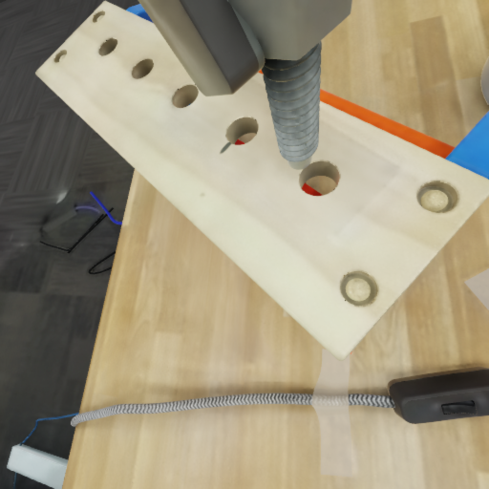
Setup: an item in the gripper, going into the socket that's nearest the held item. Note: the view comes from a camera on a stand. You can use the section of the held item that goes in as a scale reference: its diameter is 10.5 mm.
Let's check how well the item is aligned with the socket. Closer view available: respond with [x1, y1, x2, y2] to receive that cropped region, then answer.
[180, 0, 420, 240]
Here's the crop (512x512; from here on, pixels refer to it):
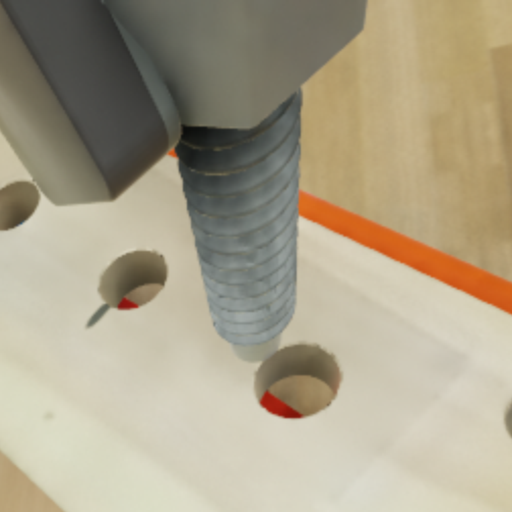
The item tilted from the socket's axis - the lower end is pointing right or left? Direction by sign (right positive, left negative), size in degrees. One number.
-1
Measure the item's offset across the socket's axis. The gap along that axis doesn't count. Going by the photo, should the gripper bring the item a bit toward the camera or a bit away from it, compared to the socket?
A bit away from the camera, 1 mm.
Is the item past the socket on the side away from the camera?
No
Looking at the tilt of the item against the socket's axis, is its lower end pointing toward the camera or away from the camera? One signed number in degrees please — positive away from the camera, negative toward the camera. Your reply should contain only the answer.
+3
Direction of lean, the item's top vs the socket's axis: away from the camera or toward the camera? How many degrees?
3 deg toward
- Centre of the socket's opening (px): (296, 379)
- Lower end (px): (255, 341)
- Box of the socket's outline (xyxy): [254, 343, 340, 417]
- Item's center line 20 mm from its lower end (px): (246, 242)
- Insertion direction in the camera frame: [0.28, 0.29, 0.92]
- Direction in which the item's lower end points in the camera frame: [0.26, 0.23, 0.94]
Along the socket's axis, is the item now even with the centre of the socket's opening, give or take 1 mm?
No
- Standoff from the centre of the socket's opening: 14 mm
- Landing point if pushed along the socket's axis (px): (262, 390)
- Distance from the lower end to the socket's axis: 6 mm
